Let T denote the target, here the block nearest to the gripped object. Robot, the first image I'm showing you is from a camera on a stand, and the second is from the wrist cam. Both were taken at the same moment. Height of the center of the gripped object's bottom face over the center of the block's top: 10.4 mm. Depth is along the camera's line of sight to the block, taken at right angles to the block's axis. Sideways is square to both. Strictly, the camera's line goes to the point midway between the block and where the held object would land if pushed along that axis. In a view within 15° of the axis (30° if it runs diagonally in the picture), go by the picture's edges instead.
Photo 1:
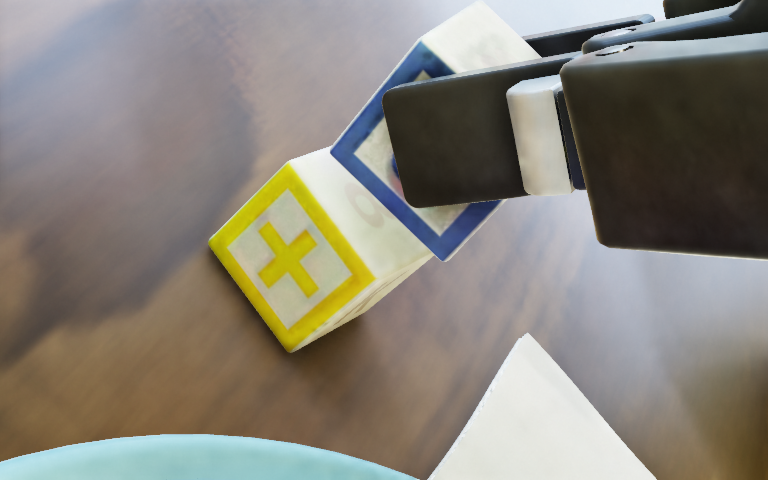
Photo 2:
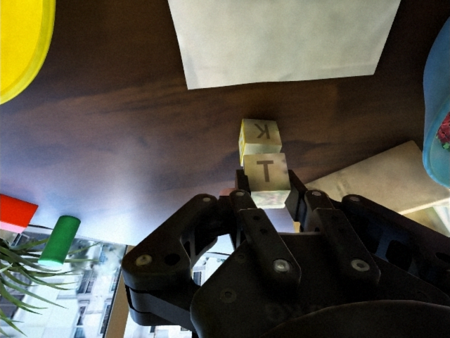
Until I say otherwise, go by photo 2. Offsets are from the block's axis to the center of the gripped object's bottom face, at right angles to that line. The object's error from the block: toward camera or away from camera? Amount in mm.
Toward camera, 2 mm.

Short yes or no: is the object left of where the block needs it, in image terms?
No

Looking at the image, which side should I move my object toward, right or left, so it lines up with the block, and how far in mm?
Left, 1 mm

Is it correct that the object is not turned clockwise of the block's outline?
Yes

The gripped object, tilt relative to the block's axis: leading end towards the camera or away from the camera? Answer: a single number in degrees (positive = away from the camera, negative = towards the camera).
-5.4

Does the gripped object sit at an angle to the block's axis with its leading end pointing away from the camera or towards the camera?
Towards

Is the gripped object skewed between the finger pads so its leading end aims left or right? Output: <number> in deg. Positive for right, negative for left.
+0.1

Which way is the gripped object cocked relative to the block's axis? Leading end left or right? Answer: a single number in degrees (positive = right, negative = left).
+1.2

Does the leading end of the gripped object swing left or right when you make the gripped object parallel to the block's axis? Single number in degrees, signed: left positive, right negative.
+1.2
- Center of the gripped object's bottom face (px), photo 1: (415, 181)
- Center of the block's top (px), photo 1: (374, 201)
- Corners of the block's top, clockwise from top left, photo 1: (288, 159), (367, 128), (453, 240), (380, 282)
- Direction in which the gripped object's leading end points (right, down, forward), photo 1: [-0.56, 0.61, 0.56]
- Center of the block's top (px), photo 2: (260, 156)
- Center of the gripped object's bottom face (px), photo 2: (262, 164)
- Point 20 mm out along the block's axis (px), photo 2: (263, 176)
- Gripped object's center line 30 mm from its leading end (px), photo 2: (266, 200)
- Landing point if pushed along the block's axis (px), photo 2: (260, 154)
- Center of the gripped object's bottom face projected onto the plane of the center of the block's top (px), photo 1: (382, 211)
